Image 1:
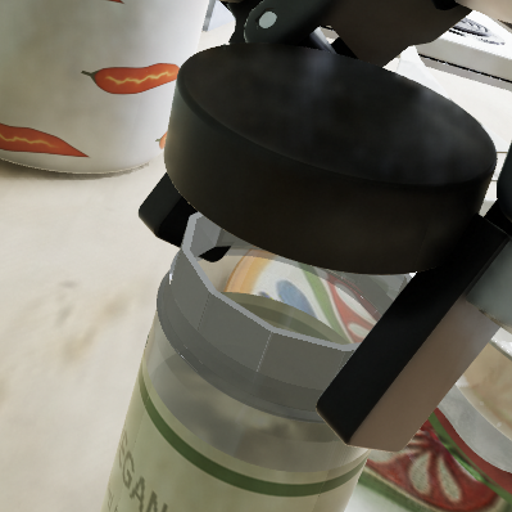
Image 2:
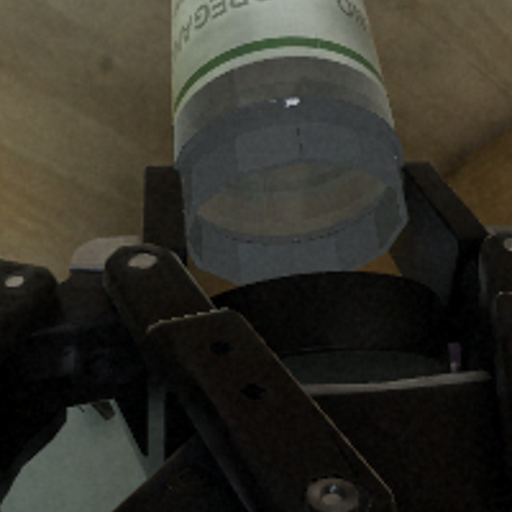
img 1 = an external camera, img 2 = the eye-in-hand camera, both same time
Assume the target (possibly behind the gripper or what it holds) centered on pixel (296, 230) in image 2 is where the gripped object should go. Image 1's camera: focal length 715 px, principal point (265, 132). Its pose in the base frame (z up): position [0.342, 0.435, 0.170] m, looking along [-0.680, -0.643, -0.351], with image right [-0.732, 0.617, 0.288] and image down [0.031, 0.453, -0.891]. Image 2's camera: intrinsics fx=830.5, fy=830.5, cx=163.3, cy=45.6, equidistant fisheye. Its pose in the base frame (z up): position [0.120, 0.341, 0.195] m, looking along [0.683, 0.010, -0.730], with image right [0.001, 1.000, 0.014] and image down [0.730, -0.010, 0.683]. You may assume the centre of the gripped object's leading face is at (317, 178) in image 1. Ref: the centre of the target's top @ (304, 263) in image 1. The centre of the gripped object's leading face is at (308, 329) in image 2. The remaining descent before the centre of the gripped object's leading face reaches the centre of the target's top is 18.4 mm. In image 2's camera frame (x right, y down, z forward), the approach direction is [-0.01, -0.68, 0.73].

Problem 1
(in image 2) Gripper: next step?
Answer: Tilt the gripped object's rear end 5° nearer to the camera, pivoting on its leading end. Move the gripped object 6.0 mm nearer to the camera. Then slide it straight on.
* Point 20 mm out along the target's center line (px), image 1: (340, 164)
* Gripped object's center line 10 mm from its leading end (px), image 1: (333, 123)
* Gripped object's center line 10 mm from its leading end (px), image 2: (313, 379)
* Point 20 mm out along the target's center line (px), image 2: (308, 322)
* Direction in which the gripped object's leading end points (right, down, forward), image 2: [-0.02, -0.75, 0.66]
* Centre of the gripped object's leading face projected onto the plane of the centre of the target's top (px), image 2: (297, 247)
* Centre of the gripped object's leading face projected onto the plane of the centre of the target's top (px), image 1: (283, 272)
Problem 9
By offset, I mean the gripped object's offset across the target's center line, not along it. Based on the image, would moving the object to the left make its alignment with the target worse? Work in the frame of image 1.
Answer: Yes
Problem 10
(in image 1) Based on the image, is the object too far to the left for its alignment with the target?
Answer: Yes
